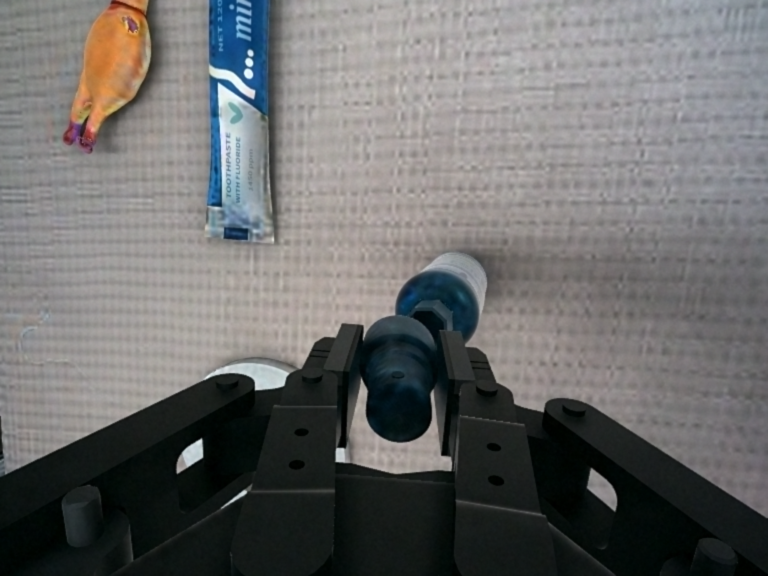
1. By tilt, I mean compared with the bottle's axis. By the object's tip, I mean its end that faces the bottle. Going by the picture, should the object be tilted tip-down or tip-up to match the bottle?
tip-down
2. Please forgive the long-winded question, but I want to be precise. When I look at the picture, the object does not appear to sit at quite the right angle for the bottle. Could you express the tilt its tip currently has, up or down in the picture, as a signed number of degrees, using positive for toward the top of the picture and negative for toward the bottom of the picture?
+8°
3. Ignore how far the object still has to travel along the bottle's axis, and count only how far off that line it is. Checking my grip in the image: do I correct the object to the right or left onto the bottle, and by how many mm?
Right, 4.0 mm
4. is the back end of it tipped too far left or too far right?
right
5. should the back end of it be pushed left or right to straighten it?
left
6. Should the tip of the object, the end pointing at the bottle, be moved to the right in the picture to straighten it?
Yes
